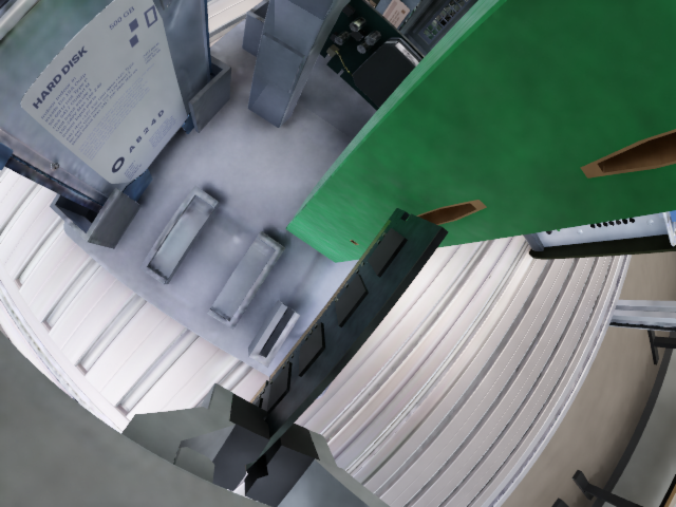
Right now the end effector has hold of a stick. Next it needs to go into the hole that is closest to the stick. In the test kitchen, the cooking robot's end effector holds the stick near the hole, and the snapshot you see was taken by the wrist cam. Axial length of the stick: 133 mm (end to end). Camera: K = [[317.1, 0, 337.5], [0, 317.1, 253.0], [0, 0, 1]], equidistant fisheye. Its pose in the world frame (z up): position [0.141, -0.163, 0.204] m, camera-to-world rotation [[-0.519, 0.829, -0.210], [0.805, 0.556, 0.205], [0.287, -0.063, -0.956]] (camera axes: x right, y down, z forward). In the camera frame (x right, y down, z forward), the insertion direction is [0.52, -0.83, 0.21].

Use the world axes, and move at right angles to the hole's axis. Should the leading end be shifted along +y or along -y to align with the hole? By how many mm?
+y, 8.4 mm

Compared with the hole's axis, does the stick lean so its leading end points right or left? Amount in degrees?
right, 8°

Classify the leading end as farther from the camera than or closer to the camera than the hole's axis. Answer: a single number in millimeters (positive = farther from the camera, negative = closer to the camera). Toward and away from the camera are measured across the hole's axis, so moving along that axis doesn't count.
-13.0

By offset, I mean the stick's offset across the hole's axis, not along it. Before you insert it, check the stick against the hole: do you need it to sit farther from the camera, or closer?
Farther

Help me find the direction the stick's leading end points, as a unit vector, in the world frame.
[-0.93, -0.01, 0.36]

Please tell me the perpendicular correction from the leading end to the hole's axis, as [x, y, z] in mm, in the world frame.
[0.0, 8.4, -10.5]

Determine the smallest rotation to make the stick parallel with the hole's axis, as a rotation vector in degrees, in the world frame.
[0, -21, 0]

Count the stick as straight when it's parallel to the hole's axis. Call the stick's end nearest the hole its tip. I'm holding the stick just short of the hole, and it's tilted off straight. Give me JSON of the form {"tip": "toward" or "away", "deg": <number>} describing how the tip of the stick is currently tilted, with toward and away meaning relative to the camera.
{"tip": "toward", "deg": 20}

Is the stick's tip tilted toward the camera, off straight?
Yes.

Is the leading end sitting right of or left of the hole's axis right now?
left

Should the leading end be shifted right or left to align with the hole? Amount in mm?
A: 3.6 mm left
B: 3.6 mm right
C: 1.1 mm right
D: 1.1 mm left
B

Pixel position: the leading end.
(417,216)

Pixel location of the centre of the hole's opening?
(434,218)

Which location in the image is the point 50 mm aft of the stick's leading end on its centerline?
(288,383)

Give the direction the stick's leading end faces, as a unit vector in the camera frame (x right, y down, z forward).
[0.58, -0.80, -0.15]

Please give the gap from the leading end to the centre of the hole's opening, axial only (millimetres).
8.1 mm

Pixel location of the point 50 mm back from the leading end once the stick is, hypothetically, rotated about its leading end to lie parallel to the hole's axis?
(291,426)

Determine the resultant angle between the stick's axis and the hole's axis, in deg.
21°
